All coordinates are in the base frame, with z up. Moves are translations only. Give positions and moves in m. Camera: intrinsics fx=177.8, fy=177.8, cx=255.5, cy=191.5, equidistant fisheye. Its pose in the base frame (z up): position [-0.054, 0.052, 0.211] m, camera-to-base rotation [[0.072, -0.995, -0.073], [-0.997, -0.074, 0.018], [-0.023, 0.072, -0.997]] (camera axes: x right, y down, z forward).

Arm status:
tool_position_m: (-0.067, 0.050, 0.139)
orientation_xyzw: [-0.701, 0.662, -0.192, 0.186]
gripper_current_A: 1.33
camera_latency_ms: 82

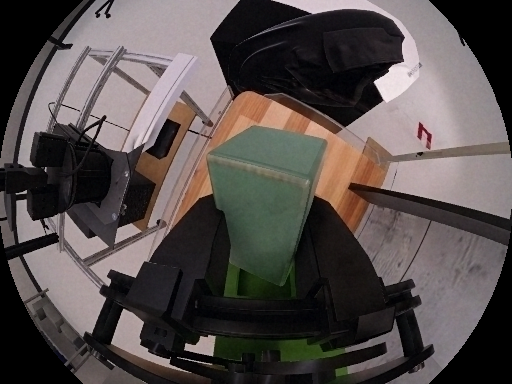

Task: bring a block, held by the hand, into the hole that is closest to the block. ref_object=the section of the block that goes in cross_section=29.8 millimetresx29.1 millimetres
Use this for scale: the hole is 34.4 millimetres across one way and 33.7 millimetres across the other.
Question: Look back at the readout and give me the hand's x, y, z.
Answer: (-0.067, 0.050, 0.139)

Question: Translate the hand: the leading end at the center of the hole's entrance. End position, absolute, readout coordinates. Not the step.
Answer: (-0.083, 0.049, 0.129)
